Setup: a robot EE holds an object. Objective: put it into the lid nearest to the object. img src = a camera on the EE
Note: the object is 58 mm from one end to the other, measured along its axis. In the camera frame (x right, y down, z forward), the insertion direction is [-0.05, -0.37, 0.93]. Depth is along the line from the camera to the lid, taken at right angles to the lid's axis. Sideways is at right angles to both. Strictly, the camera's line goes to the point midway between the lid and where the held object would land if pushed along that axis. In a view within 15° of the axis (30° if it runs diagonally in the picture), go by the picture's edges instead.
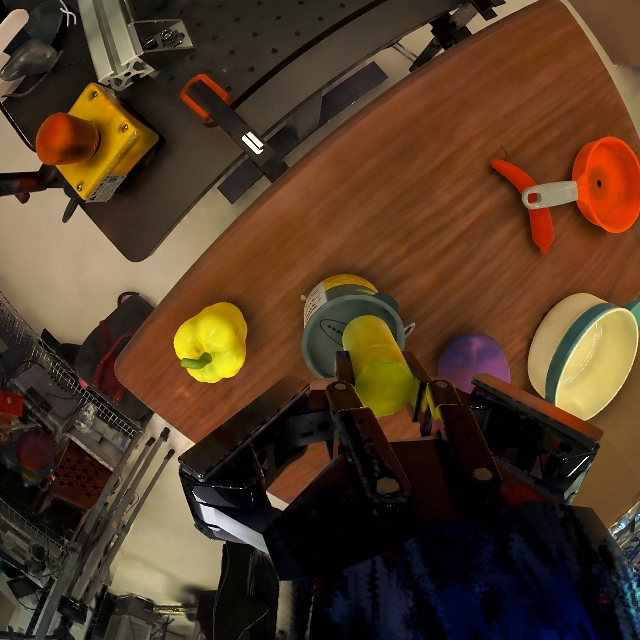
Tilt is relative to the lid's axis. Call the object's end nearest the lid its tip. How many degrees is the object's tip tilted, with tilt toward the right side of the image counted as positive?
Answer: 2°

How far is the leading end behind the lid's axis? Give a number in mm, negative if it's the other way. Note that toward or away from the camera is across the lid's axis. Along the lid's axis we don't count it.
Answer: -3.8

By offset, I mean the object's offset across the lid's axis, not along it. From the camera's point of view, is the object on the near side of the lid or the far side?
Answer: The near side.

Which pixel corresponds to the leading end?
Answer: (366, 337)

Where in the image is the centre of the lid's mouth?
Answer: (354, 345)

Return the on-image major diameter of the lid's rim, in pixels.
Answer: 95 px

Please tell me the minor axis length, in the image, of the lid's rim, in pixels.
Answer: 84 px

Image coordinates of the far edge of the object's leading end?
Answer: (373, 357)

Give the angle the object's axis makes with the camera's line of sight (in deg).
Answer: 26 degrees

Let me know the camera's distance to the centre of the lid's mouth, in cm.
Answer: 20.2 cm

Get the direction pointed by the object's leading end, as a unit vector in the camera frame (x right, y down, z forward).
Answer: [0.00, -0.36, 0.93]

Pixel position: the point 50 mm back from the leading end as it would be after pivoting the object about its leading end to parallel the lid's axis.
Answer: (384, 382)

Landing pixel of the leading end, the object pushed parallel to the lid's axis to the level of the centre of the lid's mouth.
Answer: (365, 335)
